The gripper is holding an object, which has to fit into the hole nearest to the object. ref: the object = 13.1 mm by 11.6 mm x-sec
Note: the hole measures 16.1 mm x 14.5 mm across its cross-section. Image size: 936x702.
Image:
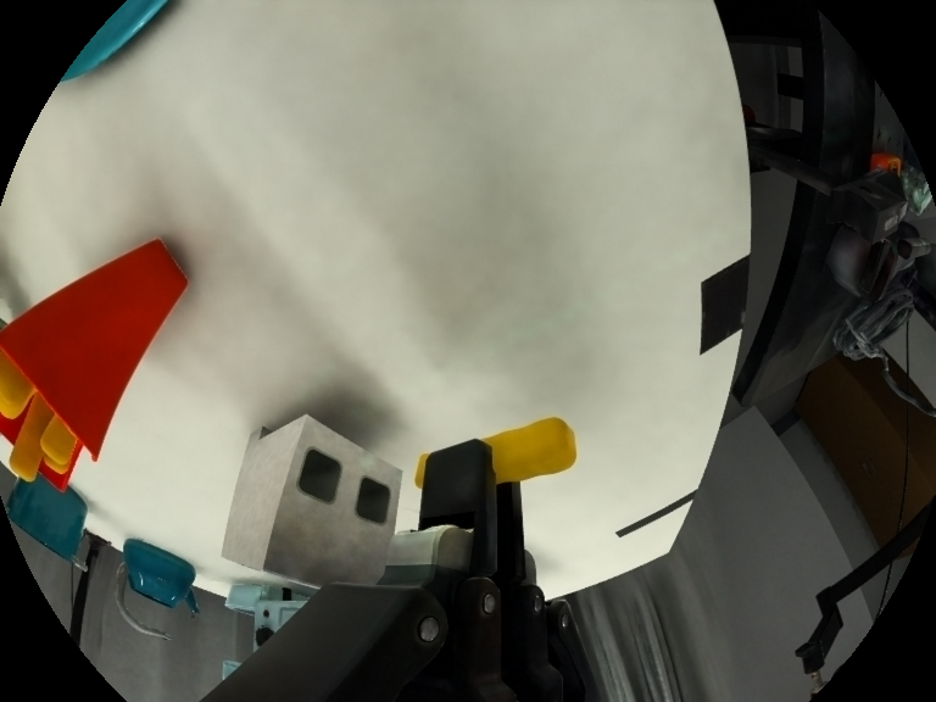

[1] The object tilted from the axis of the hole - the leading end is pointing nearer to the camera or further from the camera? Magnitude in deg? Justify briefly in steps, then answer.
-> Leading end at (423, 475)
50 mm back along its center line: (563, 442)
If it were straight, that would be at (563, 435)
The difference has a component of 2.2 px nearer to the camera
At about 1.04 px/mm, that's 2.2 / 1.04 = 2.1 mm
Its tail end leans asin(2.1 / 50) = 2° that way, so its leading end points further from the camera
Answer: Further, 2 deg

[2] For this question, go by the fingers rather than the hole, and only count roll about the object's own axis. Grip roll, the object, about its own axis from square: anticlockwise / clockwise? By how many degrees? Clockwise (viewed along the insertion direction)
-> Clockwise, 2 deg

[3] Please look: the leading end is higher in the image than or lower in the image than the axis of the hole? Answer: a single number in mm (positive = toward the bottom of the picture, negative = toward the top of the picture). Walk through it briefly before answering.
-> Leading end at (423, 475), hole at (373, 500)
Gap along the axis ≈ 24.9 mm
Pushed straight in, it lands at (376, 486)
Its miss has a component of 14.0 px toward the top of the picture
Scale that way ≈ 2.59 px/mm
Offset = 14.0 / 2.59 = 5.4 mm
Answer: -5.4

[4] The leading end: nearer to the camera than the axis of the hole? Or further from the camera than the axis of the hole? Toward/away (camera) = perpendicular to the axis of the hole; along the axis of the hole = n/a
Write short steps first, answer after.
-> Leading end at (423, 475), hole at (373, 500)
Gap along the axis ≈ 24.9 mm
Pushed straight in, it lands at (376, 486)
Its miss has a component of 5.8 px further from the camera
Scale that way ≈ 1.95 px/mm
Offset = 5.8 / 1.95 = 3.0 mm
Answer: Further
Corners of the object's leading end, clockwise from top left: (416, 454), (436, 466), (431, 496), (410, 485)
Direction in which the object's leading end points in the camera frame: [-0.80, 0.36, 0.48]
